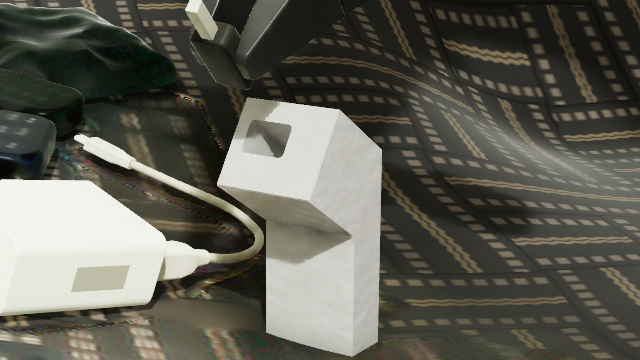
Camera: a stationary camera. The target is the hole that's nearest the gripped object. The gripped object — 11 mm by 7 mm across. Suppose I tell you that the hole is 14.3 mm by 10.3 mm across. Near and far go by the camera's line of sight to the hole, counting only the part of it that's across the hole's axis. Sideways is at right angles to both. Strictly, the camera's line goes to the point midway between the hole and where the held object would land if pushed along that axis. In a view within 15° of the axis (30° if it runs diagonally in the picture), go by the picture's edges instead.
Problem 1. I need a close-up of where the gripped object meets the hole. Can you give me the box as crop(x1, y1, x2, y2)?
crop(80, 0, 320, 240)
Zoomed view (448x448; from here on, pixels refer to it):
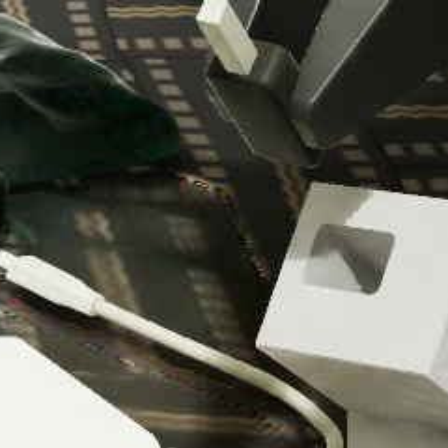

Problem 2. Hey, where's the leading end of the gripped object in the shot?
[295, 145]

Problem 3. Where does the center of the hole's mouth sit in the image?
[348, 258]

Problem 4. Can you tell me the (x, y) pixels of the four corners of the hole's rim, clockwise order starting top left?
[320, 222], [398, 233], [376, 296], [299, 283]

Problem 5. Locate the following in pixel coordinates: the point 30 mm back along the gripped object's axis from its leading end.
[229, 34]

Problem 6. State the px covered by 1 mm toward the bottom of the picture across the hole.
6.6

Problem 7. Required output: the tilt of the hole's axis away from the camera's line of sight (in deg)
38°

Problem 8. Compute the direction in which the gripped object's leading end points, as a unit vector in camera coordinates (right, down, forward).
[0.24, 0.43, 0.87]

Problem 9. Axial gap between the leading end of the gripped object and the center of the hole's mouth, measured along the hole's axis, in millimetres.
21 mm

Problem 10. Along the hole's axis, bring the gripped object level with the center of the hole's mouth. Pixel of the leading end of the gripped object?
[362, 202]

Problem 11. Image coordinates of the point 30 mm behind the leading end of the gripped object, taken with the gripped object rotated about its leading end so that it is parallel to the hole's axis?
[186, 51]

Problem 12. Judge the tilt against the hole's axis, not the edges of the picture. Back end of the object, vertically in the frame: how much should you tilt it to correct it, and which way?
10°, down

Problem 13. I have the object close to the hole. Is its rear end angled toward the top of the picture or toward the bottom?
Top

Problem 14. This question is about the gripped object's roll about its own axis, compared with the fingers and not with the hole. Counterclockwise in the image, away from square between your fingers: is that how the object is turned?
Yes

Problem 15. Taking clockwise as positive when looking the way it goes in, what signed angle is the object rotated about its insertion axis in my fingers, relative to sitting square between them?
-4°

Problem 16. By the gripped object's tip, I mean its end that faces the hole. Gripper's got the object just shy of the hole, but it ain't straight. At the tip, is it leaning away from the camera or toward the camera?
Away
